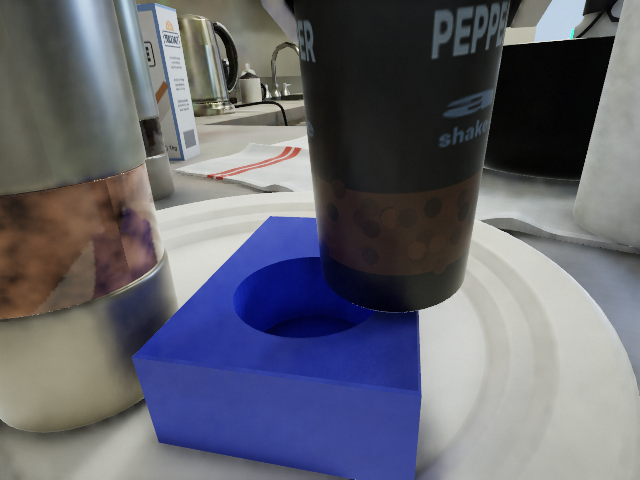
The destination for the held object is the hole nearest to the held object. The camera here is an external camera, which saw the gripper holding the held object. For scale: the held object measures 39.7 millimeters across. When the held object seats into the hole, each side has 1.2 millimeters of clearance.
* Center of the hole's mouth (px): (308, 290)
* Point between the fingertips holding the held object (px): (397, 20)
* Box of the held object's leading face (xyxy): [321, 228, 465, 315]
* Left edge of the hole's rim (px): (235, 290)
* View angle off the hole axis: 59°
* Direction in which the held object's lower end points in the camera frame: [0.09, 0.83, 0.54]
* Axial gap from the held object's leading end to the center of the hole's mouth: 5.4 mm
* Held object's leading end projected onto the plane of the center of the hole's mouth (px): (390, 281)
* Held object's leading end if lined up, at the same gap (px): (307, 273)

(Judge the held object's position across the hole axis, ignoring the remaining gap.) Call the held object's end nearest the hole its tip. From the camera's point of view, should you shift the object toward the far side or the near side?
The near side

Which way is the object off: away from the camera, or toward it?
away

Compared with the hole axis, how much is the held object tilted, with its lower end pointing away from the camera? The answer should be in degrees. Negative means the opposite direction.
9

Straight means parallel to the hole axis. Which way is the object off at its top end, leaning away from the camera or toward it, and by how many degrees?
Toward the camera, 9°

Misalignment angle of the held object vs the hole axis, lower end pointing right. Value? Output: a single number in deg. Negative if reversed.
2

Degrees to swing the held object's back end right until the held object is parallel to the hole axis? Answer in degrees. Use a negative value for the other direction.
2
